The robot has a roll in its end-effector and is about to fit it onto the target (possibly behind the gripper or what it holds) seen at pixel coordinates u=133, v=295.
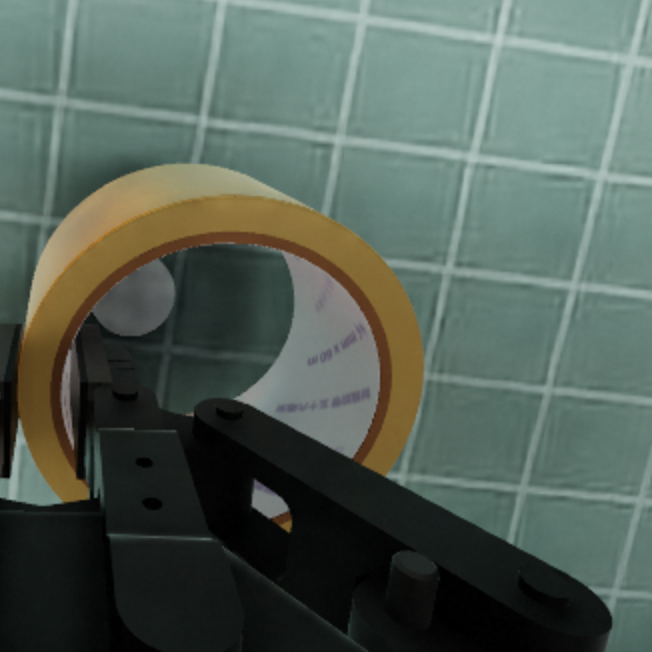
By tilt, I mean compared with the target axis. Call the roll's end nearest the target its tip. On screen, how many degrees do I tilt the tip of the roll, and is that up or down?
7°, down
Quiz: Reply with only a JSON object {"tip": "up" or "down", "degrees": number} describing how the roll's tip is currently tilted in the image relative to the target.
{"tip": "up", "degrees": 7}
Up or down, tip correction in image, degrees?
Down 7°
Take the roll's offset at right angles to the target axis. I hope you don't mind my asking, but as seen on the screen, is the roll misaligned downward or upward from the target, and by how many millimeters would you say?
Downward, 3.6 mm
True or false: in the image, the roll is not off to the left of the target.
True
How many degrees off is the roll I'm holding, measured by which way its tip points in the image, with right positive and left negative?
4°
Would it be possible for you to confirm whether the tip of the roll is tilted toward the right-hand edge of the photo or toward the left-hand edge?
It is tilted toward the right-hand edge.
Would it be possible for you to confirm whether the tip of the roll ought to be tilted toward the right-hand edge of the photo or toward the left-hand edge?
It ought to be tilted toward the left-hand edge.
